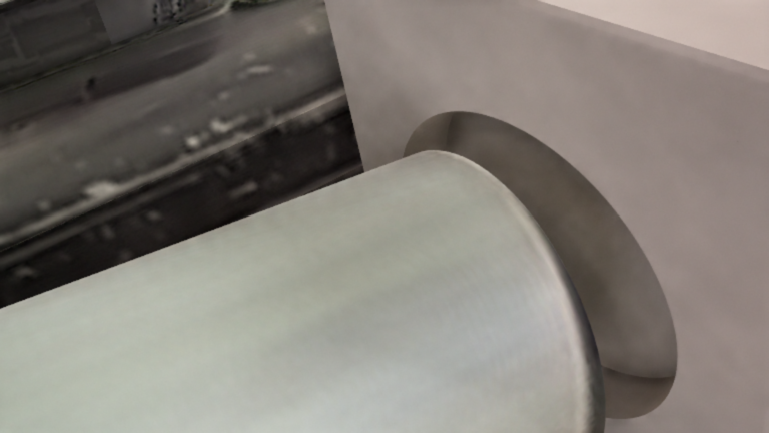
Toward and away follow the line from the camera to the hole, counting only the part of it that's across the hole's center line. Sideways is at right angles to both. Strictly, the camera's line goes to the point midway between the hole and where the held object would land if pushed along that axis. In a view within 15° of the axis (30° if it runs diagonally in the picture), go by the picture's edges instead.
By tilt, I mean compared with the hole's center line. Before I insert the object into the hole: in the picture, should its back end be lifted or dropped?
Dropped

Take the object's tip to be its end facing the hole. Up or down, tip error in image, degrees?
Down 10.9°

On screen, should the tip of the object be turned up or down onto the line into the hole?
up

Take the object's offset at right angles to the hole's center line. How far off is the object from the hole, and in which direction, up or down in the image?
2 mm down

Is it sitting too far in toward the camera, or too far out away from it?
Too far out away from it
